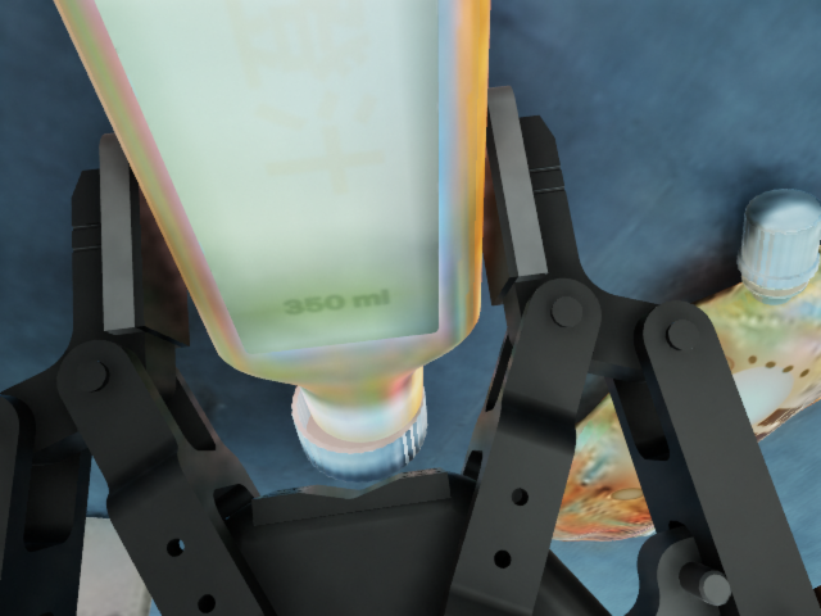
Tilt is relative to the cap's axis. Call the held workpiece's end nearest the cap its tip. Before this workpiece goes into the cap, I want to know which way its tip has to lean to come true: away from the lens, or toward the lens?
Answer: Toward the lens
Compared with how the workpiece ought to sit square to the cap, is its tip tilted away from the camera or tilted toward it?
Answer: Away from the camera
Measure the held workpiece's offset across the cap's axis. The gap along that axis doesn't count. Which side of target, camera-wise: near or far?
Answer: Near.
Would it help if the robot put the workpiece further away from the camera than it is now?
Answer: Yes
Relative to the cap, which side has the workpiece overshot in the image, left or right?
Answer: Right
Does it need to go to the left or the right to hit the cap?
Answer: left
